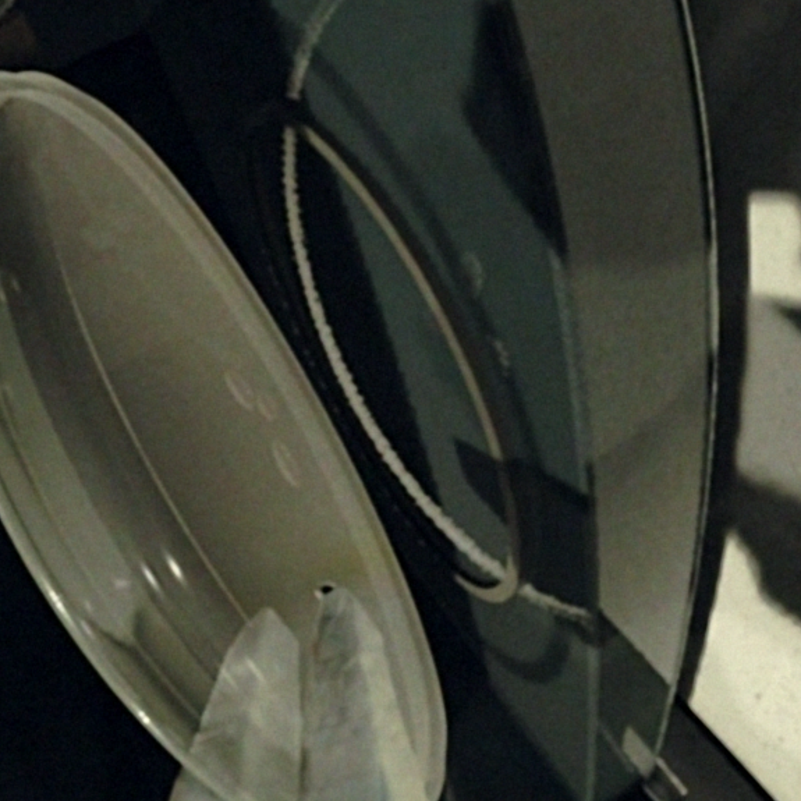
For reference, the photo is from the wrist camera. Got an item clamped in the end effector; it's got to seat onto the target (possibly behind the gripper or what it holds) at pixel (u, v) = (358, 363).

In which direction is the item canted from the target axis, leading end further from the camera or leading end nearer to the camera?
Nearer
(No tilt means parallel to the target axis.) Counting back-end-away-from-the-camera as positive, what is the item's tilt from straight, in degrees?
14 degrees
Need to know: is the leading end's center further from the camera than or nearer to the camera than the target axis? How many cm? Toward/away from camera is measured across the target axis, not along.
Unclear from this view: probably between 0.30 cm nearer and 0.60 cm further. I'd look again from closer, or from another side.
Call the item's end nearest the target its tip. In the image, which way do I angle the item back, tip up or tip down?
Tip down
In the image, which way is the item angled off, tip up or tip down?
Tip up
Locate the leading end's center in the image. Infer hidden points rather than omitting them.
(279, 411)
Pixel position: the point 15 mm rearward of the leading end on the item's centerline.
(242, 432)
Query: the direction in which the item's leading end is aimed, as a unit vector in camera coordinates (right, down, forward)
[0.87, -0.47, -0.14]
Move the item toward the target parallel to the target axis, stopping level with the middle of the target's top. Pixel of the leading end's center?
(361, 369)
